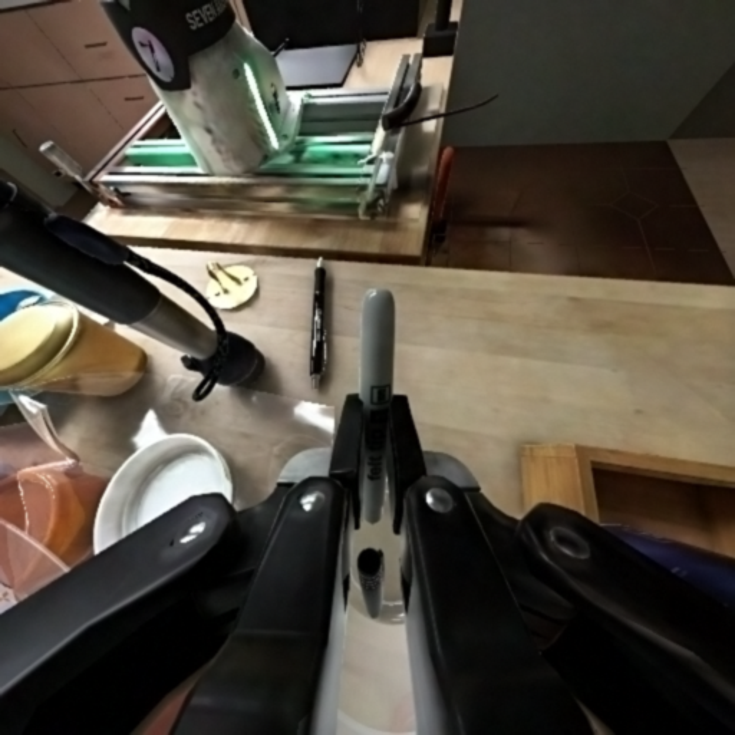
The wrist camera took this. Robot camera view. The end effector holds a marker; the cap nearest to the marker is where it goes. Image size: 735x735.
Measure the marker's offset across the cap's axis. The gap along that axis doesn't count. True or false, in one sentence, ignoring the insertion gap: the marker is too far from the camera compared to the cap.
True, it is too far from the camera.

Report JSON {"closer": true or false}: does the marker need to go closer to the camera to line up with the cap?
{"closer": true}

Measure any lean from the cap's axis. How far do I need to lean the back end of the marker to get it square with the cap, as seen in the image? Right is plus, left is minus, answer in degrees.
-4°

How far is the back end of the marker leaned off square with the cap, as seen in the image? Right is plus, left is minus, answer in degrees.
4°

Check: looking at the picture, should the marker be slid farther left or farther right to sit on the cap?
Farther left

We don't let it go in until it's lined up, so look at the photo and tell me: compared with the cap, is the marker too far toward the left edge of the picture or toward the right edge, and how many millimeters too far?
Toward the right edge, 3.4 mm
